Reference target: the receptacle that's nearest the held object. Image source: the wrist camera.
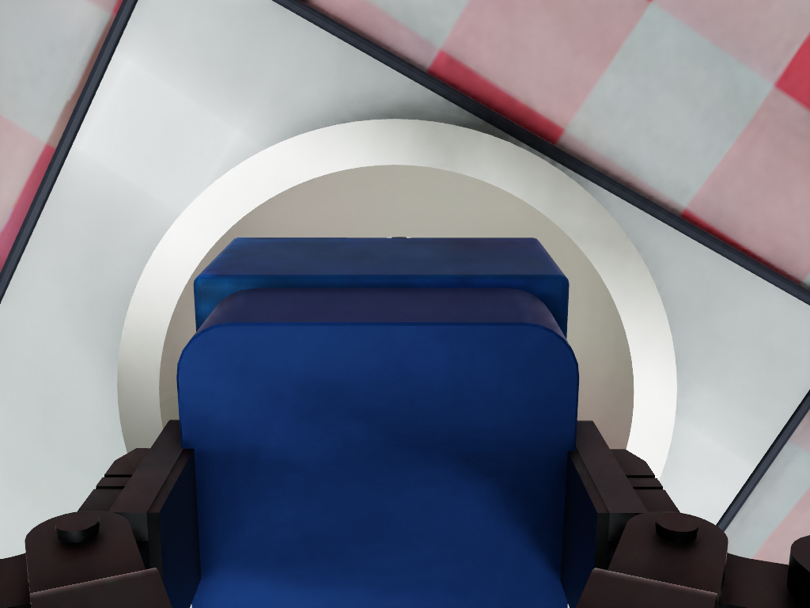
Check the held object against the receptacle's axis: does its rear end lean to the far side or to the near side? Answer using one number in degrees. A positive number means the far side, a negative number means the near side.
1
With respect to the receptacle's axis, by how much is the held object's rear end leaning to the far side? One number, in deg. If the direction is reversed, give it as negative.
1
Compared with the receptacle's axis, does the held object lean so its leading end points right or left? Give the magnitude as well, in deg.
Left, 1°
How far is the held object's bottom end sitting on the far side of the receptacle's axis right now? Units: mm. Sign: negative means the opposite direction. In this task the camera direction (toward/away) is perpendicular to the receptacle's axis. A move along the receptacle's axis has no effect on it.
-13.2
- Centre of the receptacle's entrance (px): [395, 403]
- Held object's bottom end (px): [386, 382]
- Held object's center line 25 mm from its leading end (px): [383, 426]
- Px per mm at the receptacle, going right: 4.1
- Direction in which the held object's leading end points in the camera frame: [0.00, -0.25, 0.97]
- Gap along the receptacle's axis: 23.6 mm
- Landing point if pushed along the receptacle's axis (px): [390, 351]
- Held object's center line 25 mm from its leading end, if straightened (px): [381, 424]
